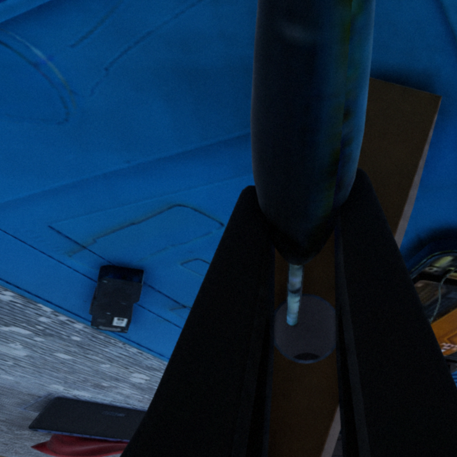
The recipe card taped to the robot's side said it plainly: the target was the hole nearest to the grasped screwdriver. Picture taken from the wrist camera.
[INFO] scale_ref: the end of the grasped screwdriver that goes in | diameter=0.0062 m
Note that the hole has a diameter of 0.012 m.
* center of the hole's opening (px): (305, 327)
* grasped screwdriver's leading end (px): (291, 323)
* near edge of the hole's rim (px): (307, 360)
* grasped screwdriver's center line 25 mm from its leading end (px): (295, 273)
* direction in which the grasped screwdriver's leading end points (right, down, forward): [0.02, 0.54, 0.84]
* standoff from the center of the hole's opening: 0.9 mm
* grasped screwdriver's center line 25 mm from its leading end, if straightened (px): (286, 269)
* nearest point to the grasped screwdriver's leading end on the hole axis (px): (305, 325)
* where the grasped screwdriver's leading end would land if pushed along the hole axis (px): (292, 325)
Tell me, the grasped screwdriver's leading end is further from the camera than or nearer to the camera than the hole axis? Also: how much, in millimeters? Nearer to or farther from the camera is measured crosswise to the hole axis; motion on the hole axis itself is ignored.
0.5 mm further
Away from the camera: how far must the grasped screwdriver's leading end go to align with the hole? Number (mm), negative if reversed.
-0.5
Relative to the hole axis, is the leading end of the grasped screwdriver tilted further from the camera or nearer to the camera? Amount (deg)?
2 degrees further
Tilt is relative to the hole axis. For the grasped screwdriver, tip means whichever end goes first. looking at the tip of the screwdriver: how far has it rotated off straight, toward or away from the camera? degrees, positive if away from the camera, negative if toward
+2°
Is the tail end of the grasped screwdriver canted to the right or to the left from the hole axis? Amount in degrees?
3 degrees right
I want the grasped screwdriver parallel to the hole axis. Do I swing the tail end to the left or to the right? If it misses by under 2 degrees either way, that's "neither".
left
